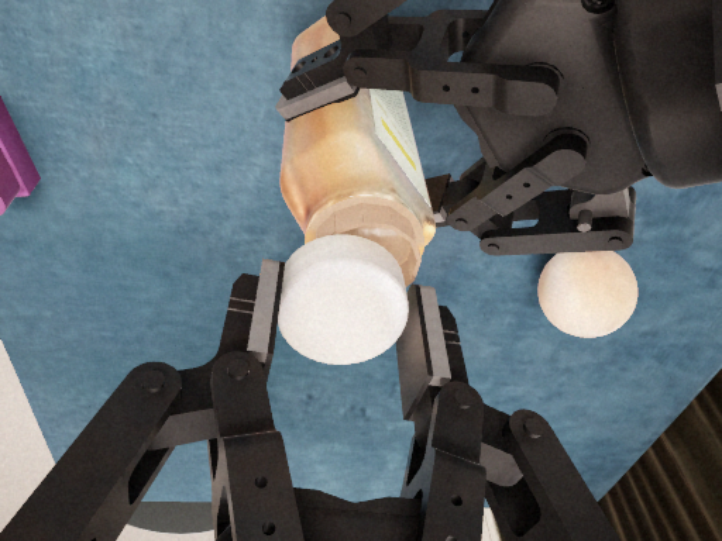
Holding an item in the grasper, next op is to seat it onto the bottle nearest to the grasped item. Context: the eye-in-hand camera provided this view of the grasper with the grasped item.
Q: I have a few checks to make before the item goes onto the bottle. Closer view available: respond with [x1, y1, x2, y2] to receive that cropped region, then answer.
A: [190, 120, 490, 420]
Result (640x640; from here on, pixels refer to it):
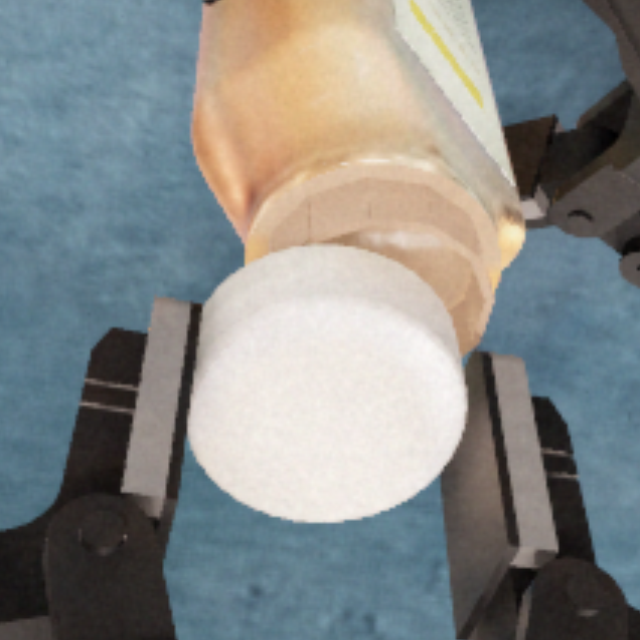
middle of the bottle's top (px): (377, 311)
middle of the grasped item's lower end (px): (323, 357)
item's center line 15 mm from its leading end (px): (327, 420)
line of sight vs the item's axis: 36°
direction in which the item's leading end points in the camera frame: [-0.07, -0.56, 0.82]
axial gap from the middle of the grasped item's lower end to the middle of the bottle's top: 4.9 mm
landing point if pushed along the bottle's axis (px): (322, 336)
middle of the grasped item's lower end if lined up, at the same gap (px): (379, 333)
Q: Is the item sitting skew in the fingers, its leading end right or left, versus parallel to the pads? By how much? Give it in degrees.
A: 0°
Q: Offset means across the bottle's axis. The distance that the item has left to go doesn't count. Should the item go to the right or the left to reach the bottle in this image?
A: The right
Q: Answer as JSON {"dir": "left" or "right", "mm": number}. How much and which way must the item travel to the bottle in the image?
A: {"dir": "right", "mm": 8.7}
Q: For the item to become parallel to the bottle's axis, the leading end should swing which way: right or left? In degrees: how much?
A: right, 1°
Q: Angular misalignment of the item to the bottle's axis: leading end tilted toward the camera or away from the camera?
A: away
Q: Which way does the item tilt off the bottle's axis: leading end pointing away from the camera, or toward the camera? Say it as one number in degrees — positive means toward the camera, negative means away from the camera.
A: -8
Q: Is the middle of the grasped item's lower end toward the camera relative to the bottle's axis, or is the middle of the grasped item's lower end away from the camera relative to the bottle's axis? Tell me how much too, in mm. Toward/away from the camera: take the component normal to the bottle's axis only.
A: away, 4.5 mm
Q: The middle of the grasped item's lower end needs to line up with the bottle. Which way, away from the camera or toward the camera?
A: toward
